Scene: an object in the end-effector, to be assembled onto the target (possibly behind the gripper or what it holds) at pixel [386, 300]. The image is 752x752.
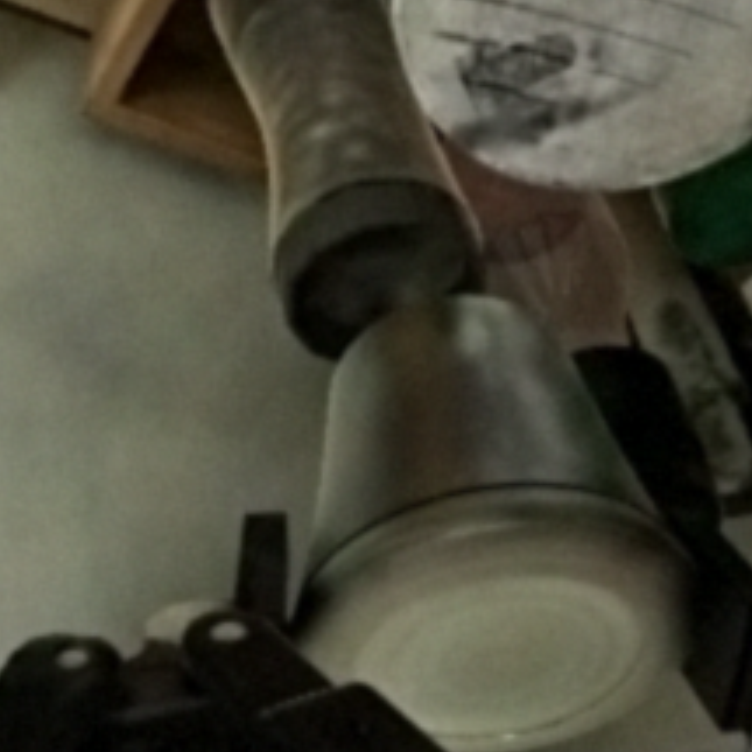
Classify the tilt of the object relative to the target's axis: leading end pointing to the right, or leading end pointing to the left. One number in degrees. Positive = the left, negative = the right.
-2.0

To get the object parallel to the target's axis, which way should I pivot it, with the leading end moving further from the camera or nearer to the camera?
Nearer

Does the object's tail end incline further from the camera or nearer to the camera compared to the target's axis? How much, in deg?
9.5° nearer

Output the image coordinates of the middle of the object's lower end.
(453, 395)

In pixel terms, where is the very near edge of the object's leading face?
(433, 297)

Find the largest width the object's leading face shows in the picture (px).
246

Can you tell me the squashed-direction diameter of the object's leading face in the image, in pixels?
184

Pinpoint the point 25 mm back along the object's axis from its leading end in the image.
(471, 491)

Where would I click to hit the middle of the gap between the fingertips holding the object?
(470, 550)

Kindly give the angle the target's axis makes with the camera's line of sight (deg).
45.8

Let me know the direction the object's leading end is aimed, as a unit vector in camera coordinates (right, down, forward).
[0.03, -0.74, 0.68]

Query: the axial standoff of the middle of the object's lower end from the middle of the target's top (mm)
28.7

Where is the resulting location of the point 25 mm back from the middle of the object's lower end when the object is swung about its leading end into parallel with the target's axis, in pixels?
(478, 503)

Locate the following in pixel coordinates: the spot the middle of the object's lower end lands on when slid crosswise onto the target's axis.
(408, 404)
